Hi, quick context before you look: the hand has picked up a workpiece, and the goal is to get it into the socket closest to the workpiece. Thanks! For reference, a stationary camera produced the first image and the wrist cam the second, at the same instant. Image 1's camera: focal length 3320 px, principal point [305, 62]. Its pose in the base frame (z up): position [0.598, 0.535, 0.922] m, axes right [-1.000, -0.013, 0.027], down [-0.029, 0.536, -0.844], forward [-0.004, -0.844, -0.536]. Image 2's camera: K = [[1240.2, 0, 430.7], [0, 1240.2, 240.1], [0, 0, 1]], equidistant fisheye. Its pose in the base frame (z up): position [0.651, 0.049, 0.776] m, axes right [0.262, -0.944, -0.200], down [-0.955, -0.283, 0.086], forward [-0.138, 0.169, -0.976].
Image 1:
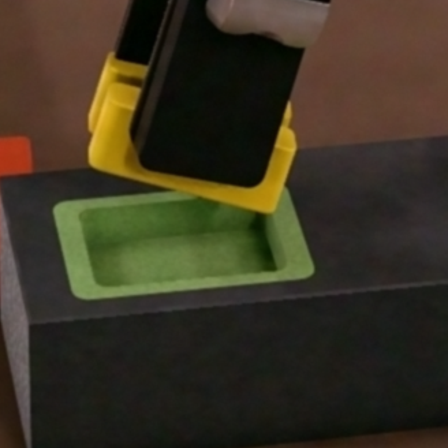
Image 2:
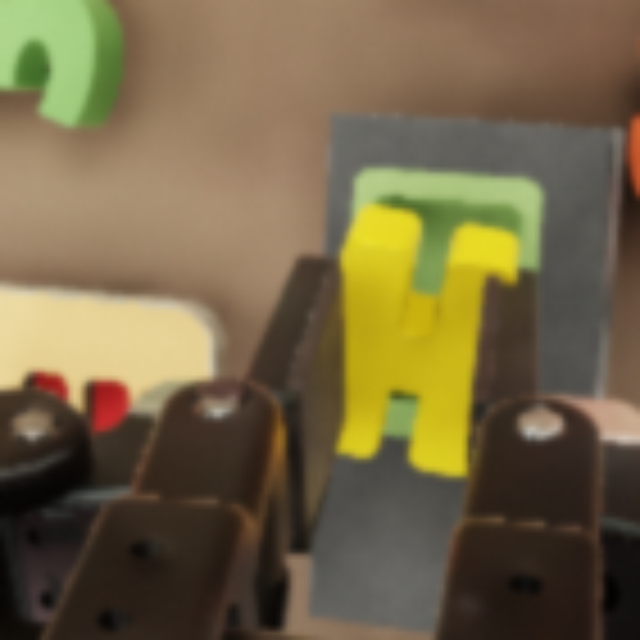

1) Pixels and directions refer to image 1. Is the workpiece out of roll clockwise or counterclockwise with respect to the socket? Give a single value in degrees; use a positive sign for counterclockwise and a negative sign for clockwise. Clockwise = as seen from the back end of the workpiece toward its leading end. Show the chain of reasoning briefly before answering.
Across its leading end, its midline runs from [87, 140] to [271, 188]
Matched to the socket, that would run from [89, 147] to [269, 181]
So it's rolled about 9° clockwise
Answer: -9
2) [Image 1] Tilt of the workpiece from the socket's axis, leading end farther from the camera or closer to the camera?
closer
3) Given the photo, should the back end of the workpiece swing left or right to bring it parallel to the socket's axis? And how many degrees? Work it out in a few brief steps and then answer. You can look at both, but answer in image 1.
Leading end at [180, 164]
10 mm back along its center line: [197, 112]
If it were straight, that would be at [180, 114]
The difference has a component of 17.1 px right
At about 6.04 px/mm, that's 17.1 / 6.04 = 2.8 mm
Its back end leans asin(2.8 / 10) = 16° that way, so its leading end points left
Answer: left, 16°
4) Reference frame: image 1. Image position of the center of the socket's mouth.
[182, 239]
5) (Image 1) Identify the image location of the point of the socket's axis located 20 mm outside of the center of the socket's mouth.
[183, 141]
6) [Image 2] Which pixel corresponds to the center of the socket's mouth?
[439, 309]
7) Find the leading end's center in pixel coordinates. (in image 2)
[420, 321]
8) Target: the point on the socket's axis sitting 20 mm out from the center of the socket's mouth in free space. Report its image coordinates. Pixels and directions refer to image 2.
[411, 329]
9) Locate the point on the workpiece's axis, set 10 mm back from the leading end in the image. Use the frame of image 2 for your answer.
[412, 355]
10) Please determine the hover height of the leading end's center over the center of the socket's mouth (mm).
15.2 mm
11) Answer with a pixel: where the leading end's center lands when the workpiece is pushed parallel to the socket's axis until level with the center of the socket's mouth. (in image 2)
[441, 306]
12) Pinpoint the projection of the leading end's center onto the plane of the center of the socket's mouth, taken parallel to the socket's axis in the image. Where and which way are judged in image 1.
[179, 238]
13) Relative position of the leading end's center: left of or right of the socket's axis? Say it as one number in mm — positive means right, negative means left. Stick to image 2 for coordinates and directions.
0.2
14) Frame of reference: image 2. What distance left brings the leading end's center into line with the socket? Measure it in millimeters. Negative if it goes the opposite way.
0.2
